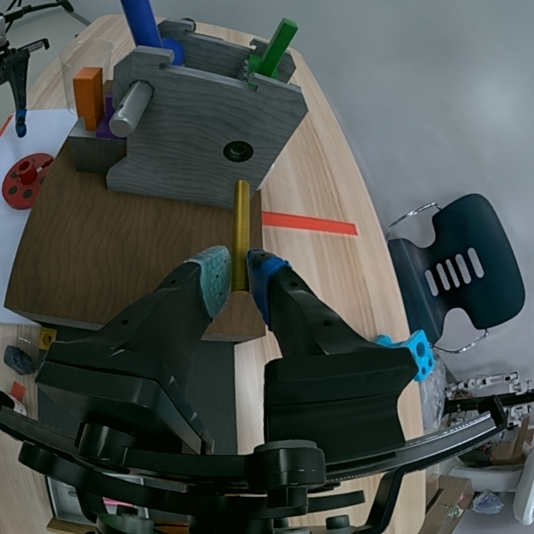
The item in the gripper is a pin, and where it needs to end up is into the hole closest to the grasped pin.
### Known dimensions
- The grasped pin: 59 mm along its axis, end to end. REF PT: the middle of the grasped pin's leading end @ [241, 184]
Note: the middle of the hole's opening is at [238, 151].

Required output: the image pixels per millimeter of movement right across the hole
1.7
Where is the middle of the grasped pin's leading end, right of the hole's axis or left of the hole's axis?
Right
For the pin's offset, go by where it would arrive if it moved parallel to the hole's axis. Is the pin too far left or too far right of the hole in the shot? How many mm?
Right, 3.0 mm
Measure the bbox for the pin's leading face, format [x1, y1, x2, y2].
[234, 179, 249, 189]
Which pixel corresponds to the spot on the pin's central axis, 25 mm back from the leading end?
[240, 224]
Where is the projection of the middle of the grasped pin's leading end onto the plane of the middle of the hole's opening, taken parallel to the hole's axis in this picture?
[243, 151]
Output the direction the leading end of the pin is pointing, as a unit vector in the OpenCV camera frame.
[-0.03, -0.93, 0.38]
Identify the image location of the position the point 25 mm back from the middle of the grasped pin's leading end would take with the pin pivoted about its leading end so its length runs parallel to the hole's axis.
[240, 224]
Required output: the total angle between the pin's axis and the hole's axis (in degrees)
1
